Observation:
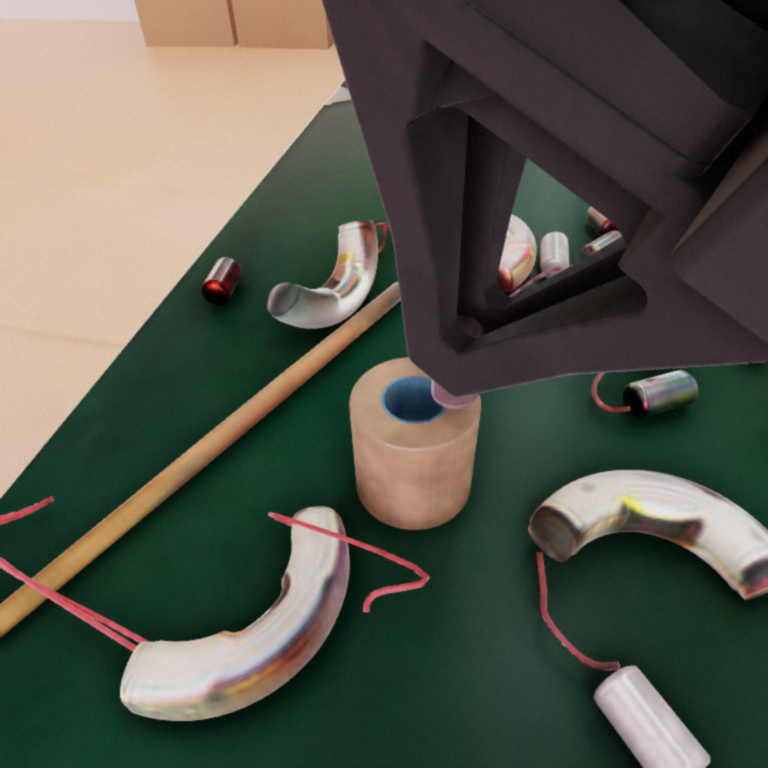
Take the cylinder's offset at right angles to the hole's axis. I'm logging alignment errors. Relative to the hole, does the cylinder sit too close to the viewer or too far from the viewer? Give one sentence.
It sits too close to the viewer.
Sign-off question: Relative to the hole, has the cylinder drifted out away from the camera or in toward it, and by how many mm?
In toward the camera, 2.5 mm
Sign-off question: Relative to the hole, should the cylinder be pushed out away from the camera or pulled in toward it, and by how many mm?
Out away from the camera, 2.5 mm
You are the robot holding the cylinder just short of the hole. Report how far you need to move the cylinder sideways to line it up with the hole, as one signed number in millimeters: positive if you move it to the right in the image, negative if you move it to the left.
-9.3 mm
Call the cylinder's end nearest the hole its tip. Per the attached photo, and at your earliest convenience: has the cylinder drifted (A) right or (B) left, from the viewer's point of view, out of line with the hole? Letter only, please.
A
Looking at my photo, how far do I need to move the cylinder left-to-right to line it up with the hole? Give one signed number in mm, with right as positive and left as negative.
-9.3 mm
